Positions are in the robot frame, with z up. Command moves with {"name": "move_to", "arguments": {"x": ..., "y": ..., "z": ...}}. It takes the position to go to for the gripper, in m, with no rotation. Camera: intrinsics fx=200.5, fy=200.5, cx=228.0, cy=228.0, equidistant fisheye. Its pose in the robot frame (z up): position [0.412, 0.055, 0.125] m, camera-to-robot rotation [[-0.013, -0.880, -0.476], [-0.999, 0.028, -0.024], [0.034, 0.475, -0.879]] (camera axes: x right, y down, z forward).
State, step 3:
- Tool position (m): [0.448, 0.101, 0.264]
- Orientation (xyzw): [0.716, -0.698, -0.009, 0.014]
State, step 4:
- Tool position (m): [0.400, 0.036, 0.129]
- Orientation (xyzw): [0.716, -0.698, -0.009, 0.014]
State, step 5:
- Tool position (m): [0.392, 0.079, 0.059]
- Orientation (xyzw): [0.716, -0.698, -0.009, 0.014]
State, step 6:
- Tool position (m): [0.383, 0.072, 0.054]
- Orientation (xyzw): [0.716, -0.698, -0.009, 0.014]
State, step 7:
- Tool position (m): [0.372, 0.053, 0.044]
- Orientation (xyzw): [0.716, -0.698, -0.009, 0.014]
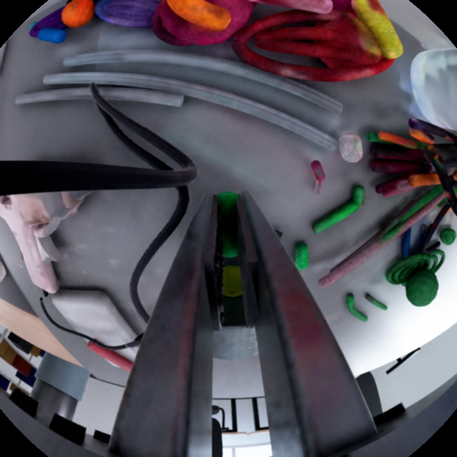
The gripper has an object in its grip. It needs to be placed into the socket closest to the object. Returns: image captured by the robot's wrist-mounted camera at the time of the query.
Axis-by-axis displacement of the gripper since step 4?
[-0.028, 0.017, -0.085]

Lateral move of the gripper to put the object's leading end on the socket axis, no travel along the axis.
{"name": "move_to", "arguments": {"x": 0.372, "y": 0.053, "z": 0.054}}
